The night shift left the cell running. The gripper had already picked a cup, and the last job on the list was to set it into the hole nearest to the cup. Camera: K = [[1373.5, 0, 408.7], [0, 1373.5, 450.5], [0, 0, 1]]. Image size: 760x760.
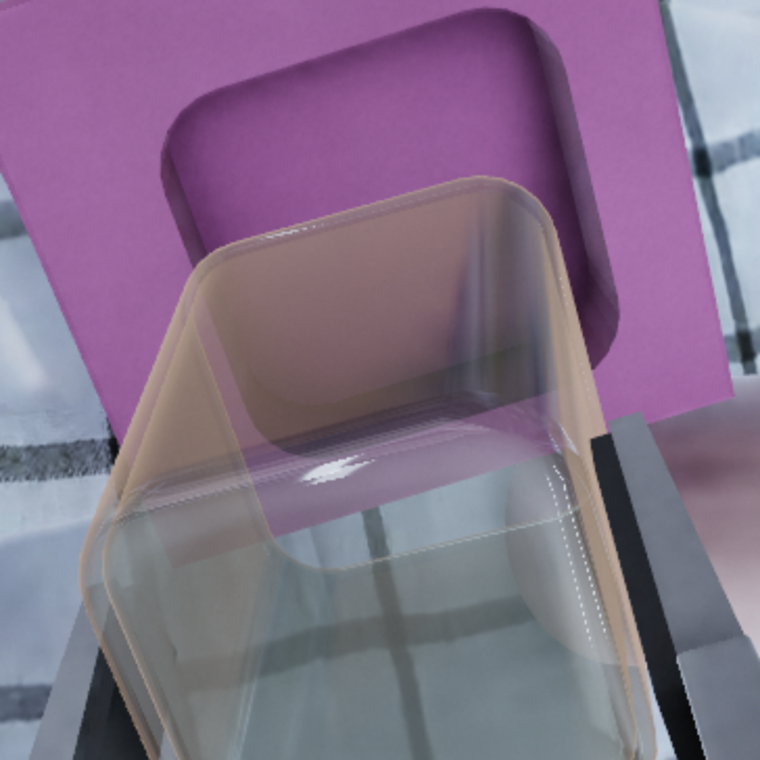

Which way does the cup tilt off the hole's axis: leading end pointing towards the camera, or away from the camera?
away

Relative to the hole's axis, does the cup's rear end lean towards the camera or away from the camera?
towards

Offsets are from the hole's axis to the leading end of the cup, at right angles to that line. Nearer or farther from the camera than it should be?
farther

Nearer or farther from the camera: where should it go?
nearer

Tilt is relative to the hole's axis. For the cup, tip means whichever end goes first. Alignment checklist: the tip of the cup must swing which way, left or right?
left

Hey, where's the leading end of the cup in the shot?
(400, 388)

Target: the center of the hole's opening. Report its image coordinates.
(399, 248)

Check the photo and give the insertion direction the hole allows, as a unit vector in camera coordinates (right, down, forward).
[-0.11, -0.43, 0.90]

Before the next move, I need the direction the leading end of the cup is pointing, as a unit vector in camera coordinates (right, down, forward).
[0.02, -0.39, 0.92]

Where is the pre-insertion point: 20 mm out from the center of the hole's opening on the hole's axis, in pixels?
(412, 286)

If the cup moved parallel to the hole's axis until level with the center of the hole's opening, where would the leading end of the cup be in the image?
(393, 361)

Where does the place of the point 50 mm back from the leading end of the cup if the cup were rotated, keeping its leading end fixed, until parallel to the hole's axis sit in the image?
(436, 530)
